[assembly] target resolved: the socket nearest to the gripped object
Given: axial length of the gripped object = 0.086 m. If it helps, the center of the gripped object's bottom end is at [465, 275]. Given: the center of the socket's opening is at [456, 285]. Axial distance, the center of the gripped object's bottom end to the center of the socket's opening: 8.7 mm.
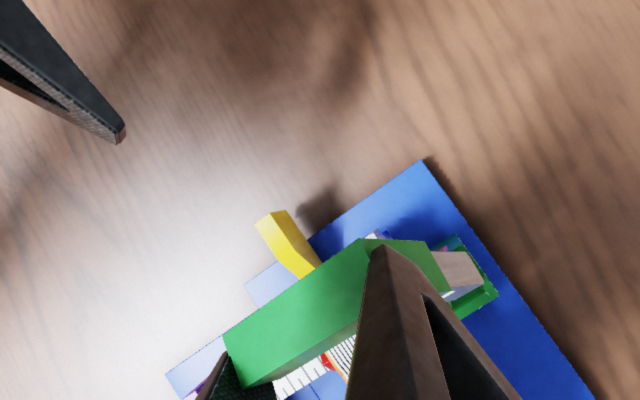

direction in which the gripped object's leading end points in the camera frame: [0.60, 0.09, 0.80]
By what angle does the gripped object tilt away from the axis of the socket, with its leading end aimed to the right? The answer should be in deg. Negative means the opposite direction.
26
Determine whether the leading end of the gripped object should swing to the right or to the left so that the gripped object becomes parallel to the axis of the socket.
left
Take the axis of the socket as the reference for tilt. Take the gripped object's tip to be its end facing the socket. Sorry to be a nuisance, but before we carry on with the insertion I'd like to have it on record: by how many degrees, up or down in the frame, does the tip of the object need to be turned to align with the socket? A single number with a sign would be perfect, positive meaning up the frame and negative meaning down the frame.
+6°
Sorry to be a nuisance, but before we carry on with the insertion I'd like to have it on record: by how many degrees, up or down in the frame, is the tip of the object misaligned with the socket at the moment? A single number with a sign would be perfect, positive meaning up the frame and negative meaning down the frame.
-6°
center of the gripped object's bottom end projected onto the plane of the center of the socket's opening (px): [463, 271]
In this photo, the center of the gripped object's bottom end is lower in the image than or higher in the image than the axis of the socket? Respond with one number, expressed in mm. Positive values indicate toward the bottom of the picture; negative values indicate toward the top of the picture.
-5.7
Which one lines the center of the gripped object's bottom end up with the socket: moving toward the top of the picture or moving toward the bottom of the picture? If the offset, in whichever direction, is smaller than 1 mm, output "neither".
down
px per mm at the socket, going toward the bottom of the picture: 2.4
